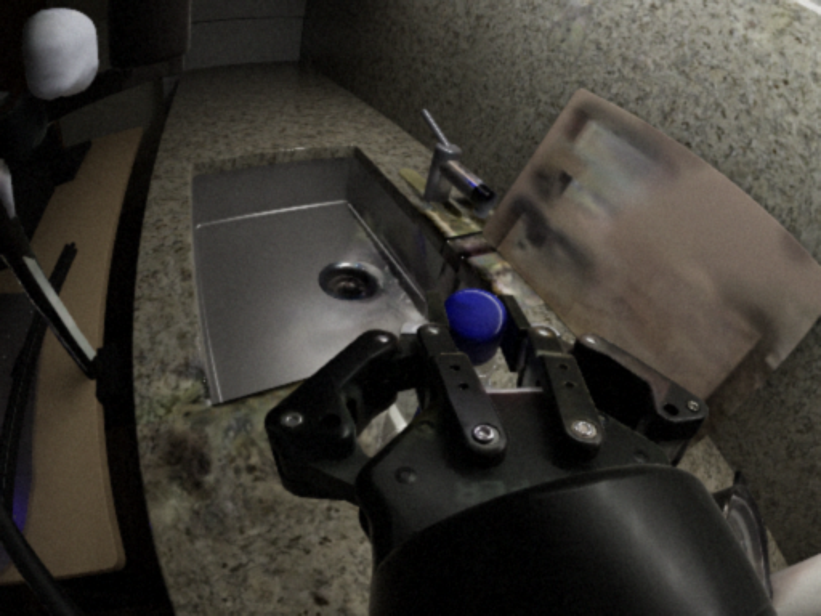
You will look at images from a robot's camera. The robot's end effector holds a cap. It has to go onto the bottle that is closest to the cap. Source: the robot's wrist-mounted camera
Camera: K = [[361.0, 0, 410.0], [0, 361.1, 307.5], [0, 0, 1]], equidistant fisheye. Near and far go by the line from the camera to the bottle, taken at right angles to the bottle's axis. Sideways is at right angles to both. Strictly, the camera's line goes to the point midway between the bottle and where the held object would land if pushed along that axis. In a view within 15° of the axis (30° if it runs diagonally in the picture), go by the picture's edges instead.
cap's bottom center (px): (468, 339)
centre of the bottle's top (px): (474, 356)
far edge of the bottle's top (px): (482, 340)
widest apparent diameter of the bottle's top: 49 px
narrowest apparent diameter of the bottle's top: 37 px
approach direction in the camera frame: [-0.19, 0.68, 0.71]
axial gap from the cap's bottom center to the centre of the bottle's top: 8.3 mm
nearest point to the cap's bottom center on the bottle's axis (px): (479, 346)
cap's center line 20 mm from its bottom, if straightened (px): (481, 311)
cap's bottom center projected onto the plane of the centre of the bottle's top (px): (463, 349)
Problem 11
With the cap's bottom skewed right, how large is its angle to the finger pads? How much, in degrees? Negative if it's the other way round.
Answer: +2
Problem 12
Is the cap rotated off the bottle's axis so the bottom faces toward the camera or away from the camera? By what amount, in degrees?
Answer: away, 12 deg
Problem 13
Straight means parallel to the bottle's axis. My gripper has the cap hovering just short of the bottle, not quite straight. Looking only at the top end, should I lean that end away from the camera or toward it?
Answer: Away from the camera.
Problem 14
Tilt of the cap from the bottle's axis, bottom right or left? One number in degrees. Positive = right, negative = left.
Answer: +6
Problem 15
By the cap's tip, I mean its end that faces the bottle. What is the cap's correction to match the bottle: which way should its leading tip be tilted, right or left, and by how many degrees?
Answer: Left, 6 degrees
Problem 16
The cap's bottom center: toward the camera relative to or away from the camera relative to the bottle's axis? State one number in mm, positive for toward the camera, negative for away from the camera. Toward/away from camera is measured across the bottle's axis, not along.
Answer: -0.9
